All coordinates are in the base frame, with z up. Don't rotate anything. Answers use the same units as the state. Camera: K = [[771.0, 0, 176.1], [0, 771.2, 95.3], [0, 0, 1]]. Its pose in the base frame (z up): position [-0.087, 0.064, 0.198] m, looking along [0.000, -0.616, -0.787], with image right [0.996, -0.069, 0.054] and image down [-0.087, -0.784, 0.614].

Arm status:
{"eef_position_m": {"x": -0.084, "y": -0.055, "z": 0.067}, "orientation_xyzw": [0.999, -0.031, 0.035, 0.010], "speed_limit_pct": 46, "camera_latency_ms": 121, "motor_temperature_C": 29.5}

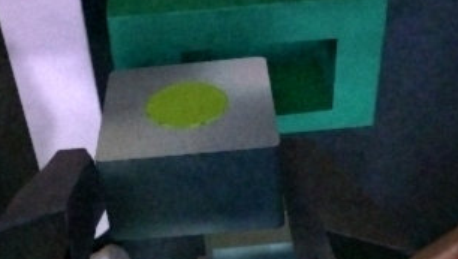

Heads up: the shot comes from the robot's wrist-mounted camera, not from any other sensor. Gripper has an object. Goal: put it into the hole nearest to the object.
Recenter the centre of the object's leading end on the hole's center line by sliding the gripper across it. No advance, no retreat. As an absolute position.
{"x": -0.066, "y": -0.056, "z": 0.067}
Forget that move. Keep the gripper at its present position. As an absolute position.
{"x": -0.084, "y": -0.055, "z": 0.067}
